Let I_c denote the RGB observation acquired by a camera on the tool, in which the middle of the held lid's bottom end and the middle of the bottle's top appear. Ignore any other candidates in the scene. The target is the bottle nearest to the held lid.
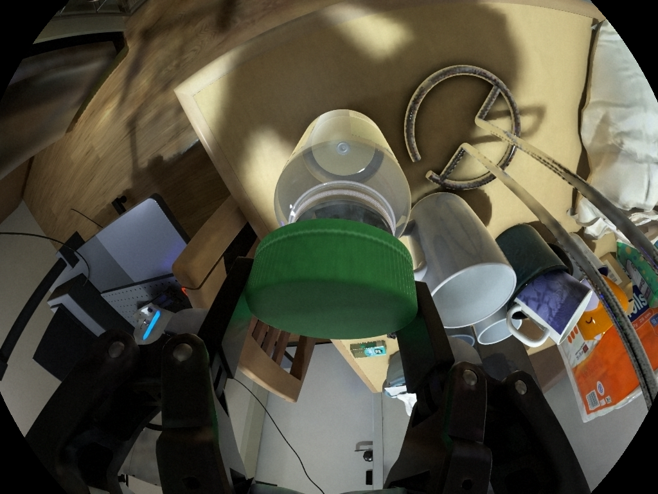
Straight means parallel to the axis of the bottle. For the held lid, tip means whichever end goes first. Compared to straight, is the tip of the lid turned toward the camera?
Yes

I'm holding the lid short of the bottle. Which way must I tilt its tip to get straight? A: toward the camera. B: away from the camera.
B

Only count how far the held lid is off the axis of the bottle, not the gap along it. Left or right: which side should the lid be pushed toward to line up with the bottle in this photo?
right

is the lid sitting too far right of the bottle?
no

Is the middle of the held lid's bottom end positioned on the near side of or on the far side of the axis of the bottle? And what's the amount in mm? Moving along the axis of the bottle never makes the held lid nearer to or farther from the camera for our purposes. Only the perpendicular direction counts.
Near side, 7 mm

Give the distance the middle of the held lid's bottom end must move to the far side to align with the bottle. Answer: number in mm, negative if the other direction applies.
7
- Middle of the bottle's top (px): (341, 245)
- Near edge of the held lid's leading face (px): (333, 217)
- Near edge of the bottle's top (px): (343, 199)
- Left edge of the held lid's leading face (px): (257, 266)
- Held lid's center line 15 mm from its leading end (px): (330, 308)
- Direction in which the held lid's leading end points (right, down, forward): [0.07, -0.81, 0.58]
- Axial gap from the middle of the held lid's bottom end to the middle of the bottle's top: 23 mm
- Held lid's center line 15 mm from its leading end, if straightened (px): (331, 303)
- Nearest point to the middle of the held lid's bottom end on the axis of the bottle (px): (340, 283)
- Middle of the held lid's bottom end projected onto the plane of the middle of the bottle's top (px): (335, 233)
